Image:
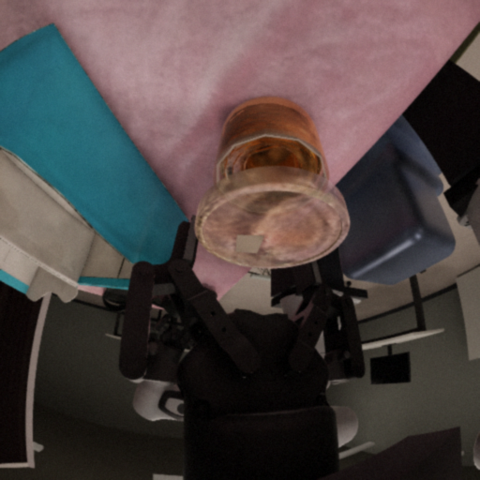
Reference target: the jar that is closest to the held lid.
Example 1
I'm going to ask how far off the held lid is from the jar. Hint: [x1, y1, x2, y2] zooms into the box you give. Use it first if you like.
[100, 60, 340, 300]
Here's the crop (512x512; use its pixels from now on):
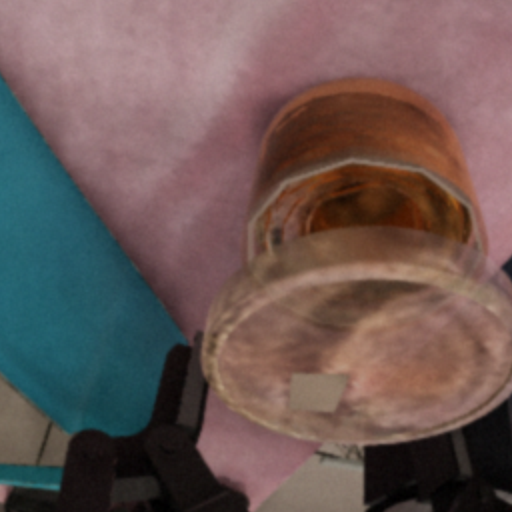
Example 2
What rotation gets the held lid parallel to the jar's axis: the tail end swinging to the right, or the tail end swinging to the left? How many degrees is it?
1 degree left
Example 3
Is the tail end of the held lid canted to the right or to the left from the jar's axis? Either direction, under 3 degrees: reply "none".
none
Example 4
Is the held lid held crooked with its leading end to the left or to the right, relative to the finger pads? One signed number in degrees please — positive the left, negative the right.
0
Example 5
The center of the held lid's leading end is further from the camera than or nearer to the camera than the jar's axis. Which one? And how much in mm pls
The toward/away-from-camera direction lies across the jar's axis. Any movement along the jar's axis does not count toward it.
7 mm nearer
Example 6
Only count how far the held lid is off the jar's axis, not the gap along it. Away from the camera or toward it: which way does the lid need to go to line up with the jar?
away
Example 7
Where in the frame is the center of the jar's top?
(364, 257)
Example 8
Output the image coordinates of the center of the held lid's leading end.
(366, 346)
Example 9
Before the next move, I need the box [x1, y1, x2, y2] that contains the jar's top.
[247, 161, 480, 327]
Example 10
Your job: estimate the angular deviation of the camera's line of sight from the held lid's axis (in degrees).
55
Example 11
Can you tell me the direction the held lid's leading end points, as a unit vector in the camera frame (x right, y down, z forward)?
[0.04, -0.86, 0.50]
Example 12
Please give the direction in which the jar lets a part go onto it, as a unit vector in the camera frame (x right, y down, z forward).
[0.06, -0.86, 0.50]
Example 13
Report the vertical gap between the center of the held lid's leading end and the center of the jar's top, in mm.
41
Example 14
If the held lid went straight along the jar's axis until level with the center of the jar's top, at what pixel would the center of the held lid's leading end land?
(363, 243)
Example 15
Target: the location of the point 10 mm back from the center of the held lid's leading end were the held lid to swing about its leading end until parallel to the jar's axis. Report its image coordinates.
(367, 377)
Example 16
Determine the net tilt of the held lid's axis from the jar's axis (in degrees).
1
